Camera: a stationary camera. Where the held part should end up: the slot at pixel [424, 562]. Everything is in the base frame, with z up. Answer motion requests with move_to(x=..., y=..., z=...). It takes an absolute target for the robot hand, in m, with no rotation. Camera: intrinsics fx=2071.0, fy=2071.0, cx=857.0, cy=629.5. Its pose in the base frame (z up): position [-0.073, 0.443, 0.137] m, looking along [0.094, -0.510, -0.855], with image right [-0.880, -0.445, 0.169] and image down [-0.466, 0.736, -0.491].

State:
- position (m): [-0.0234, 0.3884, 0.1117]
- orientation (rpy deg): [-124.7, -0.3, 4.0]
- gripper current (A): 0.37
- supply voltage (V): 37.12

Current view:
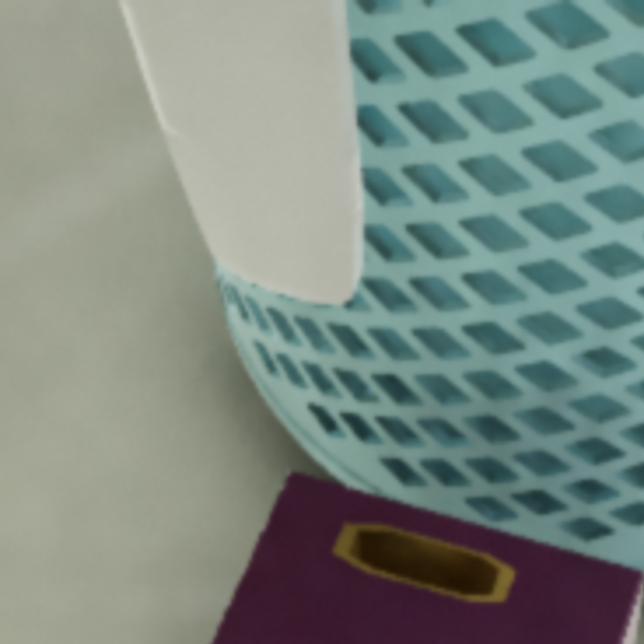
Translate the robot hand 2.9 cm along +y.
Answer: move_to(x=-0.0234, y=0.4174, z=0.1117)
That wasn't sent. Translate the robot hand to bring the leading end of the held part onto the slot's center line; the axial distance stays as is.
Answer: move_to(x=-0.0307, y=0.3850, z=0.1117)
